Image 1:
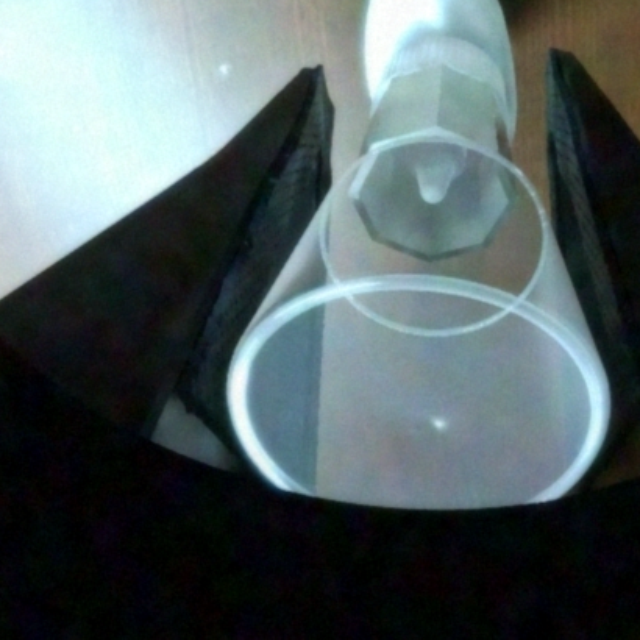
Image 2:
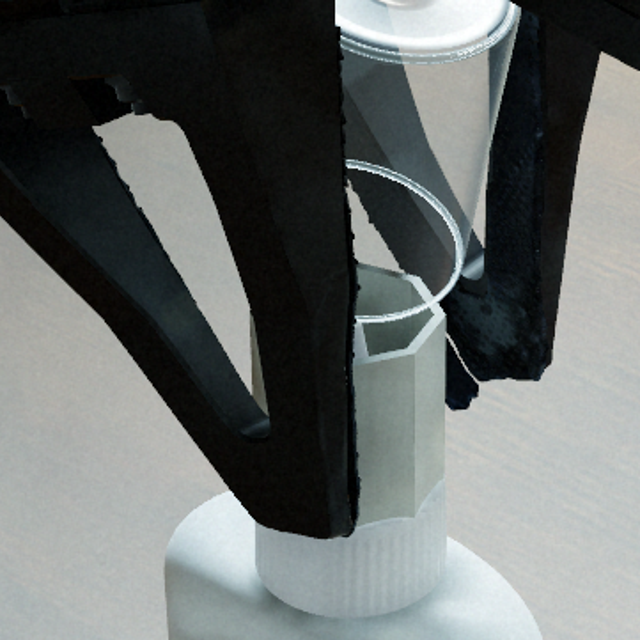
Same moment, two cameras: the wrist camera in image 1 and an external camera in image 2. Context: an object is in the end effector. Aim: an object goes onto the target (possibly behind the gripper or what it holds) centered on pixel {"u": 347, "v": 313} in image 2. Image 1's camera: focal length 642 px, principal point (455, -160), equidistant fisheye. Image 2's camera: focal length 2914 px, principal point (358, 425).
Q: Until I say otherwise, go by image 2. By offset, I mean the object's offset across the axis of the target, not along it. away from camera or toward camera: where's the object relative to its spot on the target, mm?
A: toward camera, 0.7 mm

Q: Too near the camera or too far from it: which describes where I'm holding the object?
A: Too near the camera.

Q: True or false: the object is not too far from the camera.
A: True

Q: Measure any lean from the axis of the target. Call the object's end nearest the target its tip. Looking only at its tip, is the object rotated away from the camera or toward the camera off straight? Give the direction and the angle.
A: Away from the camera, 10°

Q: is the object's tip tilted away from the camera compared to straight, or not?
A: yes

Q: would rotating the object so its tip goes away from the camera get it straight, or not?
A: no

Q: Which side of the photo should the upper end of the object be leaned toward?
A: The left.
